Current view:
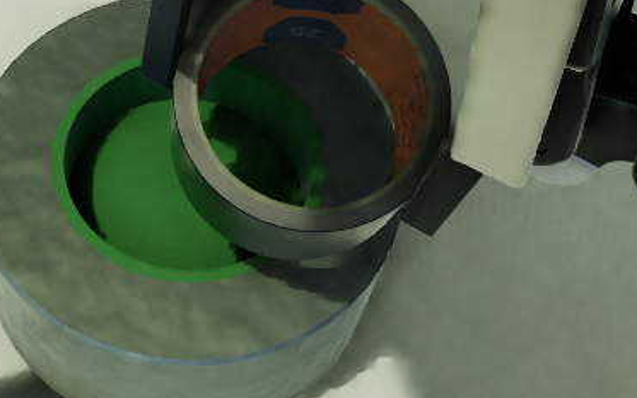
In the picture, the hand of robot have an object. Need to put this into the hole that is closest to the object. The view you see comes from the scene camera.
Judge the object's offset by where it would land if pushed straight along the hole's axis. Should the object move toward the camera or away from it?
away

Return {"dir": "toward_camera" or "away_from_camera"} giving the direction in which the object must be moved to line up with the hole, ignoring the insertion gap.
{"dir": "away_from_camera"}

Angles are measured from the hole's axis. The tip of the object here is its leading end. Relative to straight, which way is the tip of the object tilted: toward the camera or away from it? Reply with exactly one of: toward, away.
away

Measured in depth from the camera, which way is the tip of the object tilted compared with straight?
Away from the camera

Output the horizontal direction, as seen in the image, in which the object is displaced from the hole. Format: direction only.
right

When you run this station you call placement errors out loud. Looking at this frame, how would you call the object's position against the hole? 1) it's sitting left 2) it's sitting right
2
